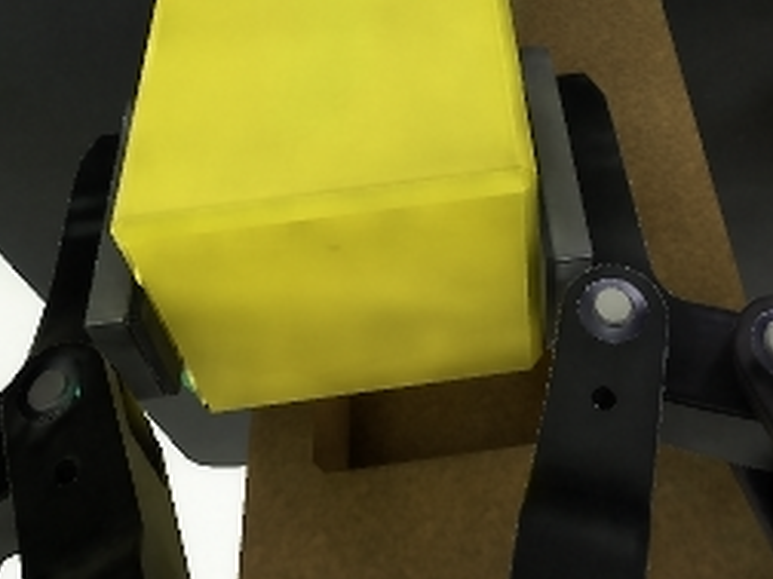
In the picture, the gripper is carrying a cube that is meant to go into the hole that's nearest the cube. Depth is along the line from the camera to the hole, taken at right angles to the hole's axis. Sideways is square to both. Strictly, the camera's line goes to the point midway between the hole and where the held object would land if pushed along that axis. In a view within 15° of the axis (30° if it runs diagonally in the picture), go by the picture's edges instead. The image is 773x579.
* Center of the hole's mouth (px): [464, 290]
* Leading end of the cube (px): [371, 238]
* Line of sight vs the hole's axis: 26 deg
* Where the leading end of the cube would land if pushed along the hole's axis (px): [396, 302]
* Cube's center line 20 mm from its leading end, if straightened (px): [346, 172]
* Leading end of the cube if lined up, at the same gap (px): [445, 225]
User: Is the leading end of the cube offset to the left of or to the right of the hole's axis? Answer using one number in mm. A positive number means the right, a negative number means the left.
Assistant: -12.0
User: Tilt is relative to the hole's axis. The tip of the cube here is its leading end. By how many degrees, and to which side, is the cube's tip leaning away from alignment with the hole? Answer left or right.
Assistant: 4 degrees, left
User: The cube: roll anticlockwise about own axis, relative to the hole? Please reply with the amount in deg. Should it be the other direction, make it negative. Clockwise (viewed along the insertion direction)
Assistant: 1
